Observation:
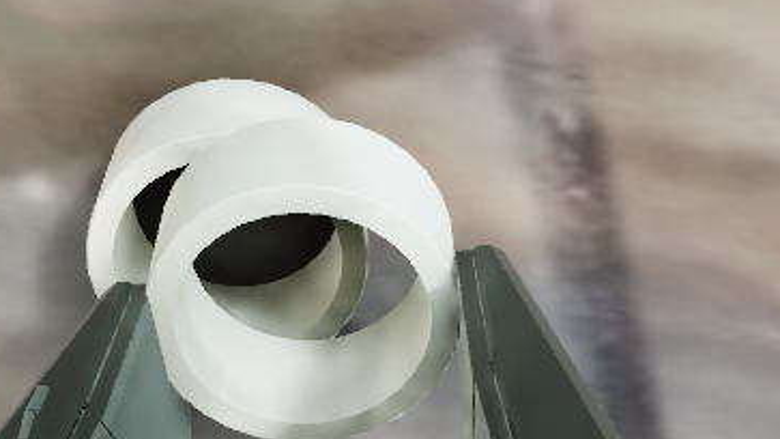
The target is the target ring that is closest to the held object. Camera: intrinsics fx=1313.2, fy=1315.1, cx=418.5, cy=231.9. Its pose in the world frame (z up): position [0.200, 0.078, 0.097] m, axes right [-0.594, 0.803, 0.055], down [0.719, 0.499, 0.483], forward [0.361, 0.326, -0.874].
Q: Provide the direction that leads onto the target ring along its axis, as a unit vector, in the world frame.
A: [0.00, 0.00, -1.00]

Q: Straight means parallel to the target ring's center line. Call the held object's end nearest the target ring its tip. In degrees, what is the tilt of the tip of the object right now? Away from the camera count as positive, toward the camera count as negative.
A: -3°

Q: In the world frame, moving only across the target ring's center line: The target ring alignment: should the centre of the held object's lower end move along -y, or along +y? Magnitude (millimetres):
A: 3.3 mm -y

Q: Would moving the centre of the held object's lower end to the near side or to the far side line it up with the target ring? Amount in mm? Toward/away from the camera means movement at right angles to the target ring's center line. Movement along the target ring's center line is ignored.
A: 3.5 mm to the far side

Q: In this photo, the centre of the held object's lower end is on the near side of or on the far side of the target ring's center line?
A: near side

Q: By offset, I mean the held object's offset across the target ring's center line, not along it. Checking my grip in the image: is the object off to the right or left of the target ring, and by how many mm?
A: Right, 5.7 mm

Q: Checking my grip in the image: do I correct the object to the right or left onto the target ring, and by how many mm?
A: Left, 5.7 mm

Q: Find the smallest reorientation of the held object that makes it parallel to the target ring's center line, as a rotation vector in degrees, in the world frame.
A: [1, -3, 0]

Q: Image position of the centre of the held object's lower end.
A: (307, 245)

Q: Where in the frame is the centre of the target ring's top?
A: (228, 262)

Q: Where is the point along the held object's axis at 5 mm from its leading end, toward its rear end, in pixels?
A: (305, 283)

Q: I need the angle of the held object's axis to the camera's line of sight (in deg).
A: 32

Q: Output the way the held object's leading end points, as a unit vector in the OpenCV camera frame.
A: [-0.04, -0.53, 0.85]

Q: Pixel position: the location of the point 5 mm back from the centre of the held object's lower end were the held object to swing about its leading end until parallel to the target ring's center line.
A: (305, 280)

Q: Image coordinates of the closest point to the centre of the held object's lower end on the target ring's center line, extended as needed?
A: (225, 279)

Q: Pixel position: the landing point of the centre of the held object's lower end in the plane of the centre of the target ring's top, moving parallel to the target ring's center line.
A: (307, 228)

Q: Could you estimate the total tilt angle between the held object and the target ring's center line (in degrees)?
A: 3

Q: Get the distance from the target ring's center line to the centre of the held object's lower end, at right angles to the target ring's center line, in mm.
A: 6.7
